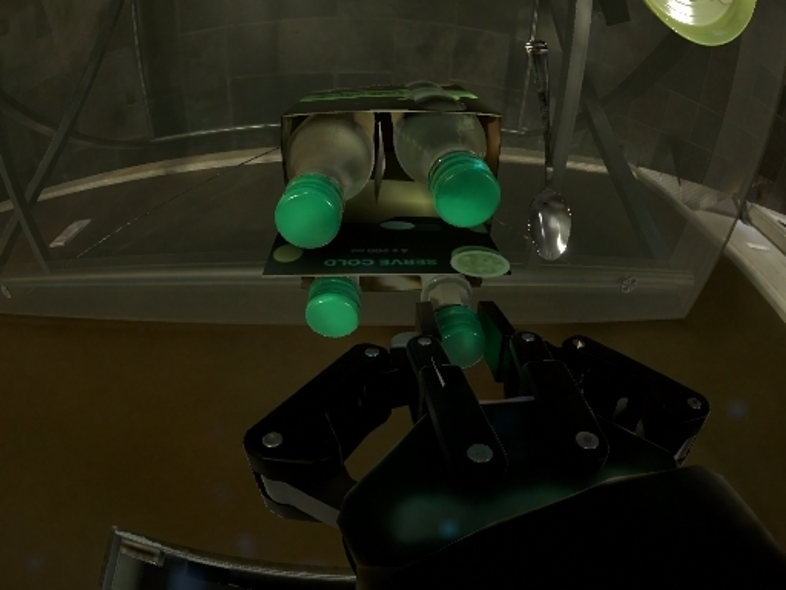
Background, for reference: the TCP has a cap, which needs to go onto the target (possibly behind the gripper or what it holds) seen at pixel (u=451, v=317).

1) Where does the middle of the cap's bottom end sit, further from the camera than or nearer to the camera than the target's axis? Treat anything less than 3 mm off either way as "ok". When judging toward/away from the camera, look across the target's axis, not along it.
further

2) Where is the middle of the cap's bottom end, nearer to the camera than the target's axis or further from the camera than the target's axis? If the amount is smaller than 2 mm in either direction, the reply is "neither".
further

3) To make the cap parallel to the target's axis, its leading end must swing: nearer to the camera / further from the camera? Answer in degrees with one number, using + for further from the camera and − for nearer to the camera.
-3

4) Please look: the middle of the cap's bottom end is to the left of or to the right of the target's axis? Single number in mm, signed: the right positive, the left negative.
0.2
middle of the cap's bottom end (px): (453, 326)
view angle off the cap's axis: 43°
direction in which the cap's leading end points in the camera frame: [-0.03, -0.60, 0.80]
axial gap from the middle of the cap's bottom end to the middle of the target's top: 1.8 mm
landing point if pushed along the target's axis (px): (453, 323)
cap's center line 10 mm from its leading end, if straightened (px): (456, 341)
